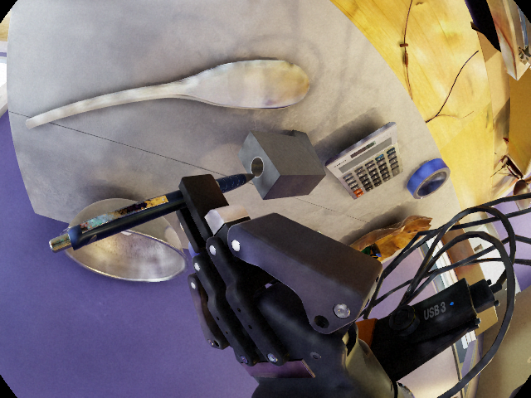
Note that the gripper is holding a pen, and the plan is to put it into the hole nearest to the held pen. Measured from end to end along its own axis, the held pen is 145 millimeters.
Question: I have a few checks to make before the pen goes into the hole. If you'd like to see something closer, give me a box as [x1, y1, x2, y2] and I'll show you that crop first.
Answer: [210, 140, 310, 240]
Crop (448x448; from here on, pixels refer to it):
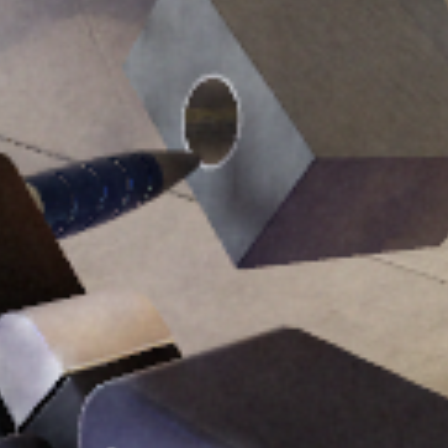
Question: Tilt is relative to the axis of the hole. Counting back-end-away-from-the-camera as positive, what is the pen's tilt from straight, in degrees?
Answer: -14 degrees
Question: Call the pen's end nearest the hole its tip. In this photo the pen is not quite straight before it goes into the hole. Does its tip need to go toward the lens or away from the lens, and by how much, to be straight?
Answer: Toward the lens, 14°
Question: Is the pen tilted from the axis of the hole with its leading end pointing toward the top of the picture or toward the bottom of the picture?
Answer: Up
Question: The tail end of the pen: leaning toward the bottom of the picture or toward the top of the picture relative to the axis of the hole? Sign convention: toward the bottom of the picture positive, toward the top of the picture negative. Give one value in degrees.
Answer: +10
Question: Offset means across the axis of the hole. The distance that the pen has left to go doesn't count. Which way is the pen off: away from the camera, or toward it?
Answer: toward
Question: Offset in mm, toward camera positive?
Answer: 5.9 mm
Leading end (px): [195, 159]
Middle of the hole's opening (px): [210, 121]
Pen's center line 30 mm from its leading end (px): [76, 197]
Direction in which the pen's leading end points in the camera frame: [0.57, -0.27, 0.78]
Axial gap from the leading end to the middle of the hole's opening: 8.1 mm
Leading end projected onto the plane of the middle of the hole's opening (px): [230, 158]
